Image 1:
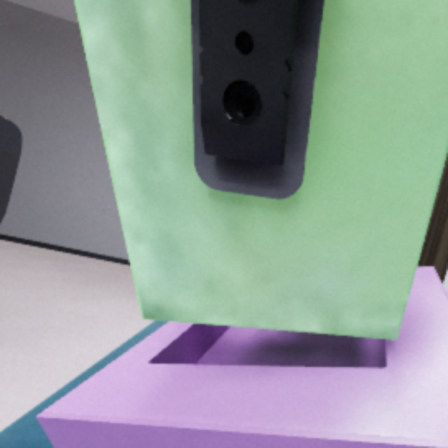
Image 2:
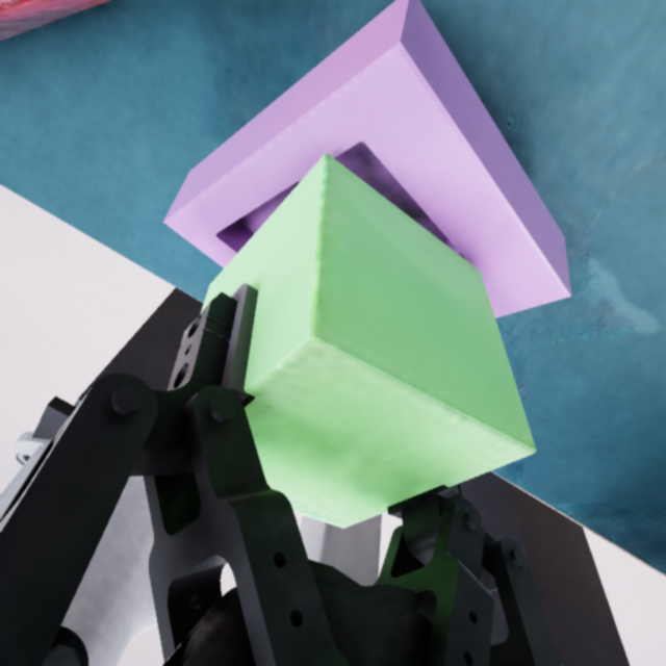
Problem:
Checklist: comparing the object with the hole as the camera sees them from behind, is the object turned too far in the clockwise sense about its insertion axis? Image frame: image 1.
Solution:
No
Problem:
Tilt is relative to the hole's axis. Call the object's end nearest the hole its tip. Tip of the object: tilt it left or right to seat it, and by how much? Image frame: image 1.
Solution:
Right by 11°
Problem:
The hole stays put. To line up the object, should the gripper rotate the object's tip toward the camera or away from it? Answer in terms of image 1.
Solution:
Rotate the tip 3° toward the camera.
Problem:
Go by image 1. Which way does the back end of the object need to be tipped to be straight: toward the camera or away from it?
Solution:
The back end needs to be tipped away from the camera.
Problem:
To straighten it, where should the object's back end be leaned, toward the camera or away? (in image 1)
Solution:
It should be leaned away from the camera.
